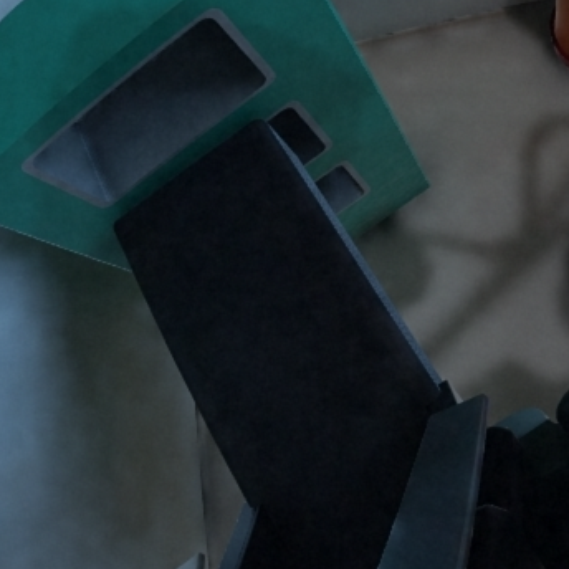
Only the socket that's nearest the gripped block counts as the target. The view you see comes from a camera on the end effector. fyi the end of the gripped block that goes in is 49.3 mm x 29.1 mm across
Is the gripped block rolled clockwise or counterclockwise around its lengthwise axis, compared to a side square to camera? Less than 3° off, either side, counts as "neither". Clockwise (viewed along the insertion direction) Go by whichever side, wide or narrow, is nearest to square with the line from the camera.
Counterclockwise
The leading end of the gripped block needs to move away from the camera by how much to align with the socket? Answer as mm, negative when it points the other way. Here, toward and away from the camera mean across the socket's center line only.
7.7
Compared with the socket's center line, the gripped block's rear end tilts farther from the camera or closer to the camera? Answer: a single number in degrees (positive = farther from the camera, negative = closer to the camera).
0
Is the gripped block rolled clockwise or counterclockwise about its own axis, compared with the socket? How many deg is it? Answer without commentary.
Clockwise, 2°
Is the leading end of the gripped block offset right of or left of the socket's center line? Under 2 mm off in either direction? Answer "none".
Left
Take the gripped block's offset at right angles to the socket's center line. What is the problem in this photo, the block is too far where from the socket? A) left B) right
A
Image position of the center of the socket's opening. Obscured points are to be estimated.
[237, 180]
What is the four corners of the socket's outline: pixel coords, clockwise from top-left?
[139, 218], [290, 104], [327, 147], [194, 244]
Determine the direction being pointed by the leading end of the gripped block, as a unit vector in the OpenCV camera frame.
[-0.49, -0.79, 0.38]
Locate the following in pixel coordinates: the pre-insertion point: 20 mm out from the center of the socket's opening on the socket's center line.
[269, 236]
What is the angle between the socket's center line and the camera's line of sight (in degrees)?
60°
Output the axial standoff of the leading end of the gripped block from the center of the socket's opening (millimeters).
0.6 mm
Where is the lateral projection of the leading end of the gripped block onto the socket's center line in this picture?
[238, 182]
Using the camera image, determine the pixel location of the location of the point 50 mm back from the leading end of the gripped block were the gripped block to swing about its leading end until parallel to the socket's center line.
[290, 341]
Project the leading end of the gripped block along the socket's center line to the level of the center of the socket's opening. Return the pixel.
[203, 183]
